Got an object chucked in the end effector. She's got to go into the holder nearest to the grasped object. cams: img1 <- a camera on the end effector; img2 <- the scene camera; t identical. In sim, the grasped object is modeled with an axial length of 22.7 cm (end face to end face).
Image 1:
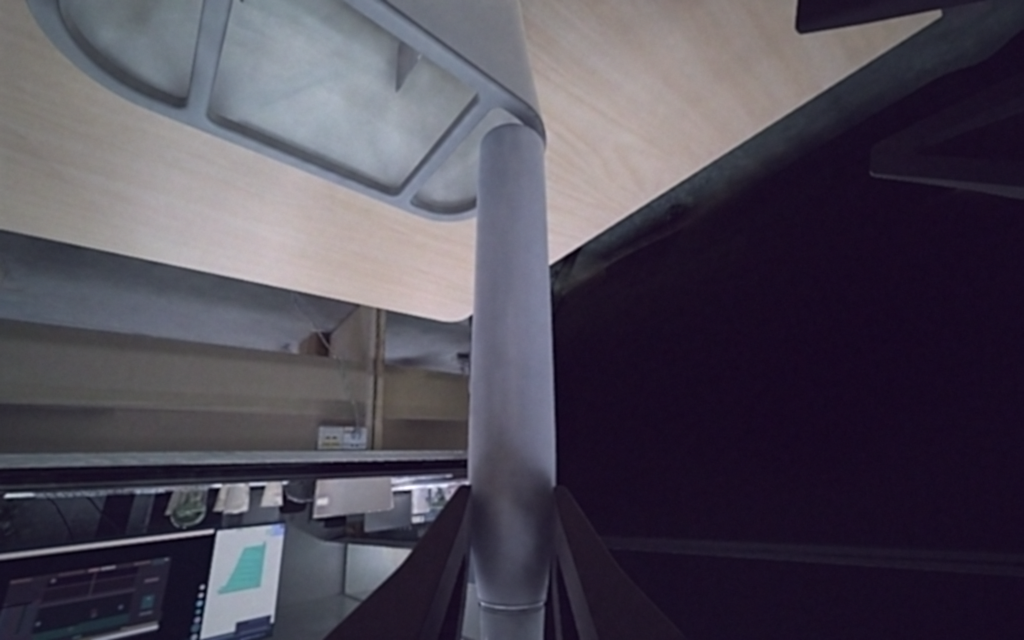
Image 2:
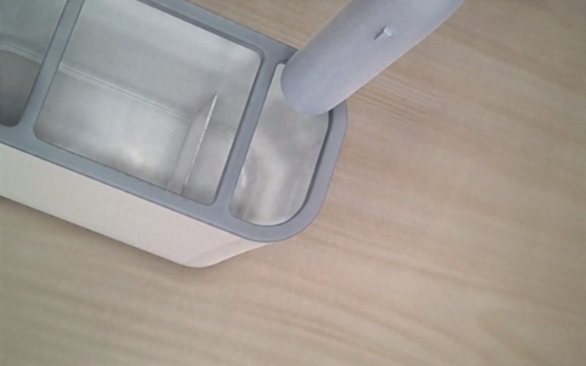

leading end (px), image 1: (511, 147)
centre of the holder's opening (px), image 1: (473, 175)
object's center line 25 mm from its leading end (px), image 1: (511, 200)
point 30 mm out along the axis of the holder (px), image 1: (477, 233)
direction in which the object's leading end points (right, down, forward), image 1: [0.00, -0.92, 0.38]
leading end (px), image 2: (310, 84)
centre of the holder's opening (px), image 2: (288, 147)
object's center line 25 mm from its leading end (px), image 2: (328, 68)
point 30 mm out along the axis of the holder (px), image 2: (315, 130)
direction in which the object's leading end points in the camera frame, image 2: [-0.25, 0.15, 0.96]
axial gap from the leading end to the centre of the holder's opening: 5.4 mm
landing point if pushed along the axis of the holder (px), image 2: (305, 87)
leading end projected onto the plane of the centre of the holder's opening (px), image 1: (510, 137)
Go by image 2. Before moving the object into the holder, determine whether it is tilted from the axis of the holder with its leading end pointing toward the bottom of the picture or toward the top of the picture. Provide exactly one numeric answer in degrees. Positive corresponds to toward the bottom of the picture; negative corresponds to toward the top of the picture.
-2
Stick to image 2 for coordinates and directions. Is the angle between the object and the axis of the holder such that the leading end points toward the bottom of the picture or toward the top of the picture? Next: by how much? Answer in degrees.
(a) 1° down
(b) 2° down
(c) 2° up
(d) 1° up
c
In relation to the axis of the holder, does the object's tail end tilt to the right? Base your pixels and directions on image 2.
no
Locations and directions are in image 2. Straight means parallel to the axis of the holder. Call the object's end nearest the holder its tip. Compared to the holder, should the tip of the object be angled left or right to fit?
Left.
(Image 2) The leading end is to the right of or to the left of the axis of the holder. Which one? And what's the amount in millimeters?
7.2 mm right
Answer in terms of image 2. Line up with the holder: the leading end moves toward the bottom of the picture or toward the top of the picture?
down
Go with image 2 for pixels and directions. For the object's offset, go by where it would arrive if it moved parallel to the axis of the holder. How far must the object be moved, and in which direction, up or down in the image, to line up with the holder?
24.1 mm down
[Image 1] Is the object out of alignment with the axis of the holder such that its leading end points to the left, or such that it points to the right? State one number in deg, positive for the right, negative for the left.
+5
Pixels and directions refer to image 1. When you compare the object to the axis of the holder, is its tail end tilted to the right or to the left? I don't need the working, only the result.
left
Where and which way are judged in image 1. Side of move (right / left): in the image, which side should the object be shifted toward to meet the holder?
Left
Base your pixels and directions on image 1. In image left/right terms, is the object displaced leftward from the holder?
No
